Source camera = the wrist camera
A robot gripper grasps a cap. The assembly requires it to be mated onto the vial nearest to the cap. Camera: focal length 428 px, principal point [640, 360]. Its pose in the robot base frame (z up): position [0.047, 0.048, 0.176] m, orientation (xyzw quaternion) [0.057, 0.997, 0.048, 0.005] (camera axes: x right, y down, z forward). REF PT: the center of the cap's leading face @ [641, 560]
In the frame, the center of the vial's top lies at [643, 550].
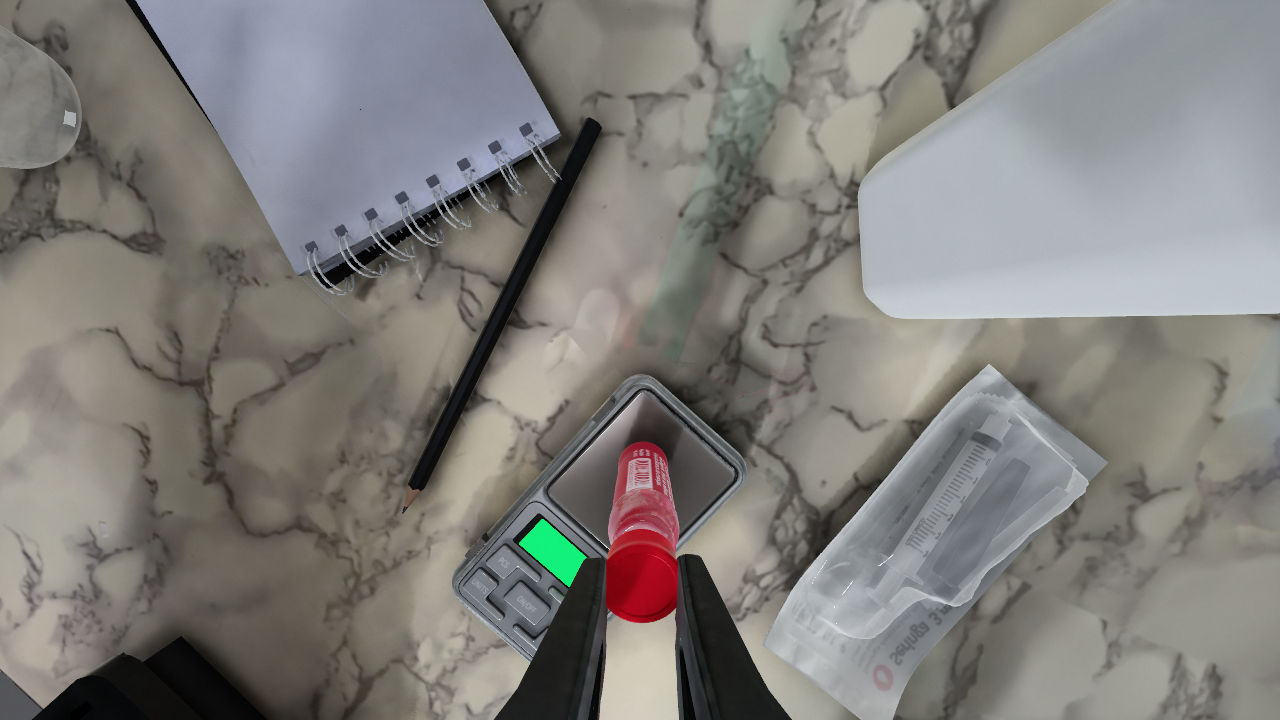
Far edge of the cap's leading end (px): [641, 591]
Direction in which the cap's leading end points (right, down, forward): [0.00, -0.15, 0.99]
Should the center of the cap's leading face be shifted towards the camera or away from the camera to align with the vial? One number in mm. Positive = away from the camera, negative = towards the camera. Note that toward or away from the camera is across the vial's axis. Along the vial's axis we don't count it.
0
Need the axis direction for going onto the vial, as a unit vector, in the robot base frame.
[0.00, 0.00, -1.00]
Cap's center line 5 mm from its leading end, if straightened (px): [641, 572]
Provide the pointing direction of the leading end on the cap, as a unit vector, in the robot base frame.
[-0.01, -0.05, -1.00]
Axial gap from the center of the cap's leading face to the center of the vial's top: 4 mm
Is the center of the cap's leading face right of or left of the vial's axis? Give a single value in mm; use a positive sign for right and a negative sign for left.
-1
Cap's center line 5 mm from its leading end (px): [641, 573]
